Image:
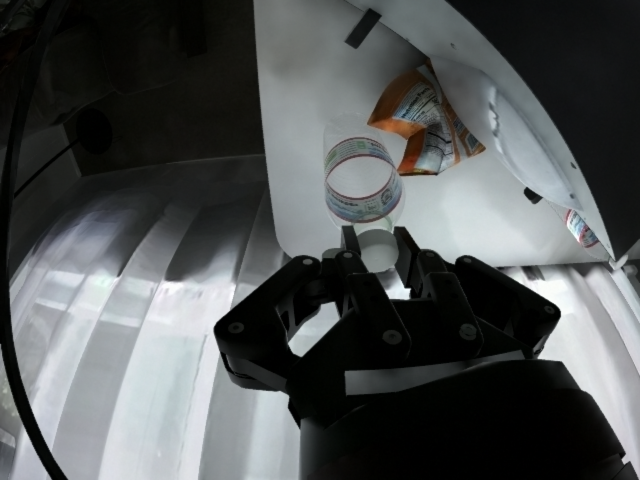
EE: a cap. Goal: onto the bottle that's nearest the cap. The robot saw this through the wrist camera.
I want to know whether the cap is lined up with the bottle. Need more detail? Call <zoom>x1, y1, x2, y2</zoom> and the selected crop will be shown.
<zoom>310, 190, 410, 290</zoom>
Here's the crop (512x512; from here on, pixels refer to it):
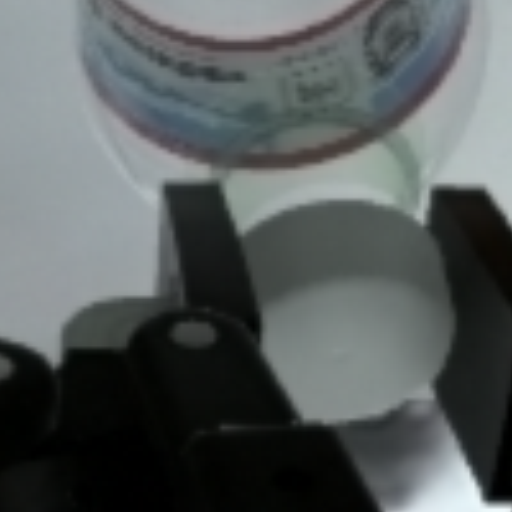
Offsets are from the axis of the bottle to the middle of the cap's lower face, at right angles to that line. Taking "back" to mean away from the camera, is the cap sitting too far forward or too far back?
too far forward
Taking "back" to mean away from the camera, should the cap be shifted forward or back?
back
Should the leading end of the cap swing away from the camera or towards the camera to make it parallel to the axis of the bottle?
away
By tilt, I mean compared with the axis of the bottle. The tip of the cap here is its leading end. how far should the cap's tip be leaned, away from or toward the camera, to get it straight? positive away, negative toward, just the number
+4.5°
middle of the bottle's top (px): (314, 199)
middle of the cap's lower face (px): (328, 282)
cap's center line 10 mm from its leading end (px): (339, 348)
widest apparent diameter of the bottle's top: 220 px
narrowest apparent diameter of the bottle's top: 166 px
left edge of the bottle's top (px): (206, 220)
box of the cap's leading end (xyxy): [212, 199, 442, 356]
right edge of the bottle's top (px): (422, 179)
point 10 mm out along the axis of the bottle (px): (324, 252)
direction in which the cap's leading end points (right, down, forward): [0.00, -0.73, 0.68]
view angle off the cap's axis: 48.9°
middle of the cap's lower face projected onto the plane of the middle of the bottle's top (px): (309, 185)
